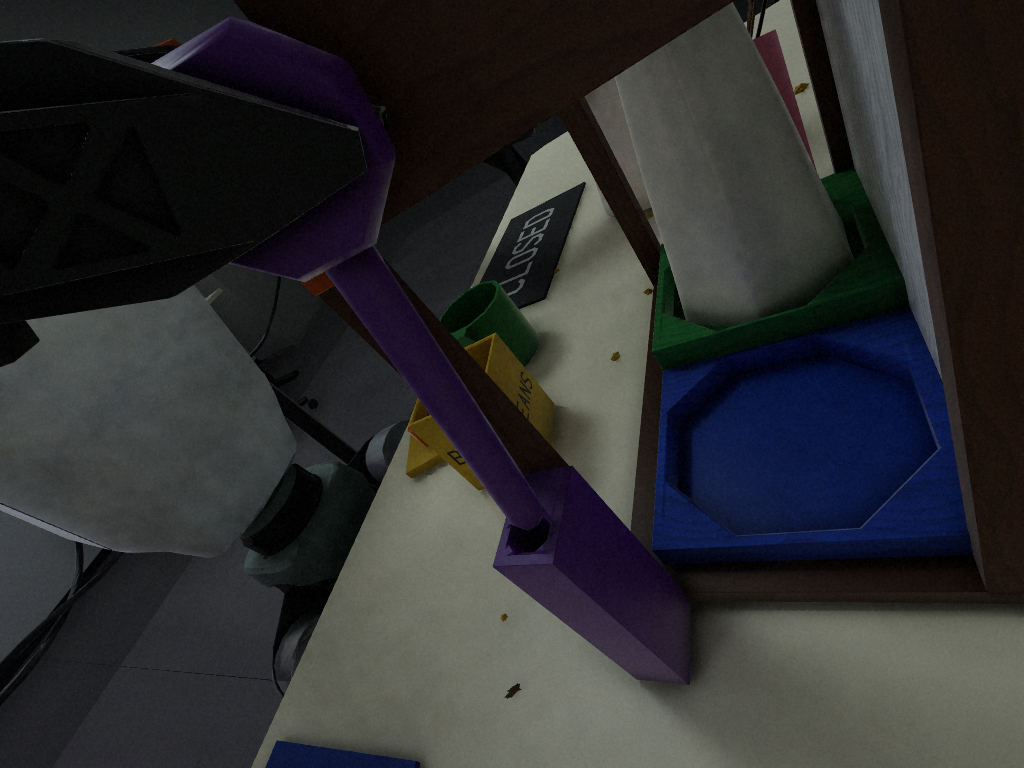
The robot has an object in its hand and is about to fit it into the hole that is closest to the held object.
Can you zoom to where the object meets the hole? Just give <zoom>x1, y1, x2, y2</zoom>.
<zoom>420, 410, 600, 590</zoom>
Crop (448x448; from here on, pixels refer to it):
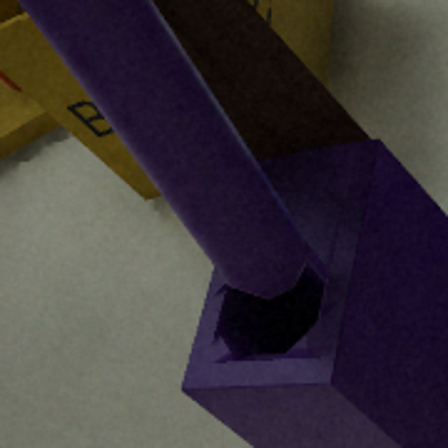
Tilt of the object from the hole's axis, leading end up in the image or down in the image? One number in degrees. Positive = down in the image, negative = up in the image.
+8
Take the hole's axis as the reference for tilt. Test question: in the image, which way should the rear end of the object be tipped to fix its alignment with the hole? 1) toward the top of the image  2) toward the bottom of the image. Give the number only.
2
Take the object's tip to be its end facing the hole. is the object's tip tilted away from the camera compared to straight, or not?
yes
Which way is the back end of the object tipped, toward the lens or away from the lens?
Toward the lens
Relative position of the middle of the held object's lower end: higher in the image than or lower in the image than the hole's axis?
higher
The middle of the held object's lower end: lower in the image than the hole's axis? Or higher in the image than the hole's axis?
higher
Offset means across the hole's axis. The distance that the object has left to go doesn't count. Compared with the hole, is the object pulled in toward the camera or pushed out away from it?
Pulled in
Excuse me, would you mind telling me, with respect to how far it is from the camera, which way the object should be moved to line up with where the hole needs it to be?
Farther from the camera
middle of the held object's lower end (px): (274, 270)
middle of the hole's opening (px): (272, 300)
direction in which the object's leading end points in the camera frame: [0.41, 0.71, 0.57]
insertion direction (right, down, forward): [0.56, 0.64, 0.52]
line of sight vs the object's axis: 41 degrees
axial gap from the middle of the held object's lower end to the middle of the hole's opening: 5 mm
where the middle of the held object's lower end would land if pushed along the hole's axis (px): (298, 292)
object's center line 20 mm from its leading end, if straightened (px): (165, 168)
